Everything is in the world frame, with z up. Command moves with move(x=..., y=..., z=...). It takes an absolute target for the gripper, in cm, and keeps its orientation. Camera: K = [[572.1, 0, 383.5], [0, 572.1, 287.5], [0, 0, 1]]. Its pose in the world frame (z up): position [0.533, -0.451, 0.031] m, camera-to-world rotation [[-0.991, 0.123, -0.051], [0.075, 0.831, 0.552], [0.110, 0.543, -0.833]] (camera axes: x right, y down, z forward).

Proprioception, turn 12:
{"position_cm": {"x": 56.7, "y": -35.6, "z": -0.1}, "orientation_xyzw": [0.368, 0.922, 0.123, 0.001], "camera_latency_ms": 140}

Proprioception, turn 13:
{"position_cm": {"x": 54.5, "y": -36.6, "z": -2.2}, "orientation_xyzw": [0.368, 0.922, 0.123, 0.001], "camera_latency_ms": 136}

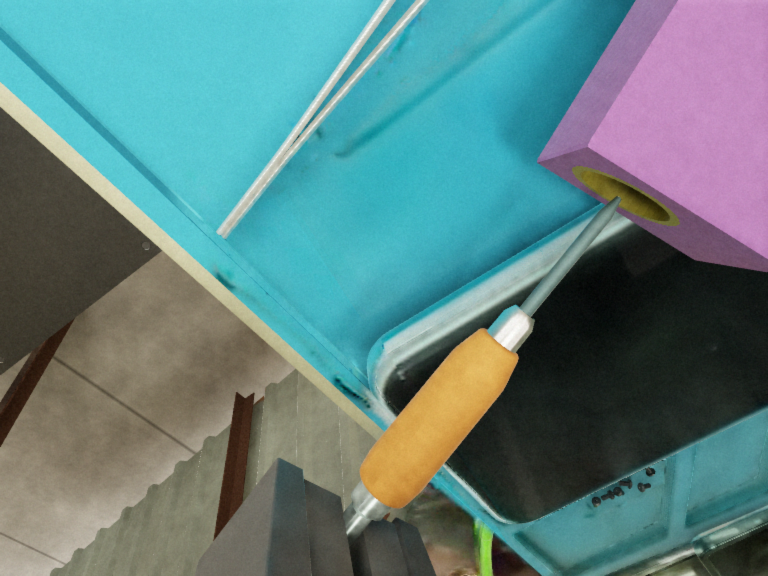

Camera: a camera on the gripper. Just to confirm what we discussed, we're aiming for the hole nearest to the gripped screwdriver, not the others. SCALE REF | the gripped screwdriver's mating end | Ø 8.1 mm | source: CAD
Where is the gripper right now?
{"x": 54.5, "y": -36.6, "z": -2.2}
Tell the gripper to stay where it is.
move(x=54.5, y=-36.6, z=-2.2)
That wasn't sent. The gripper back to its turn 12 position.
move(x=56.7, y=-35.6, z=-0.1)
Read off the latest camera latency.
136 ms
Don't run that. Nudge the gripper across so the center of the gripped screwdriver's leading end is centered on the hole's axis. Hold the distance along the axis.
move(x=54.5, y=-36.6, z=-2.2)
